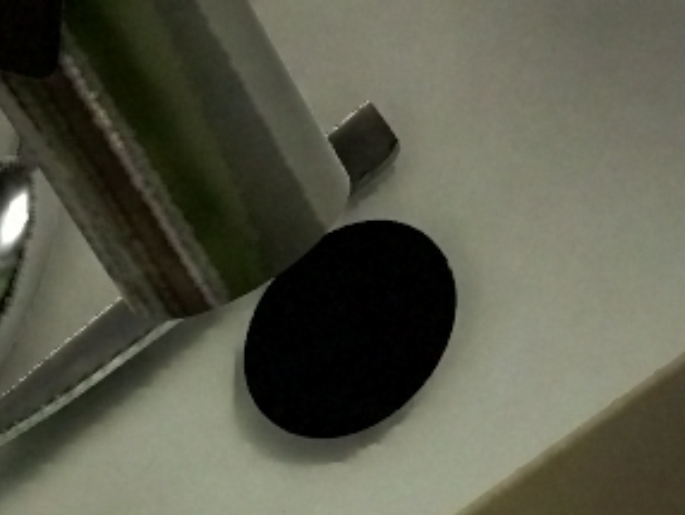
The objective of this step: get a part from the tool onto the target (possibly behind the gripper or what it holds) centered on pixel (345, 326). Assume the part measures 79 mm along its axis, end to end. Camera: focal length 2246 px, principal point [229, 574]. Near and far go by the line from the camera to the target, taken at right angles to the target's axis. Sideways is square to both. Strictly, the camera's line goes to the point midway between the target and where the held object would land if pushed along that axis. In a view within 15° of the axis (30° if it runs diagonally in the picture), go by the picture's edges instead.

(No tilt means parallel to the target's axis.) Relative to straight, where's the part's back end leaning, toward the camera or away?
It's leaning away from the camera.
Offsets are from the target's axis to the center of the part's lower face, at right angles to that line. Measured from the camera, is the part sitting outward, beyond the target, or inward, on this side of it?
Inward
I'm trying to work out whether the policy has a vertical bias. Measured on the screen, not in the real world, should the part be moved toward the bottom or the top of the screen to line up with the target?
Top
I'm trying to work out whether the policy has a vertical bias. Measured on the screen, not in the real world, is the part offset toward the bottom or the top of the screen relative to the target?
Bottom
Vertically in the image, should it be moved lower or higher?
Higher
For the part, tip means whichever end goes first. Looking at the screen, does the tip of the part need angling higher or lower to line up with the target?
Higher
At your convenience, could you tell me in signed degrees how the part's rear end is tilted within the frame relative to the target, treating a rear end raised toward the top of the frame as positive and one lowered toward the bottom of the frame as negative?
+15°
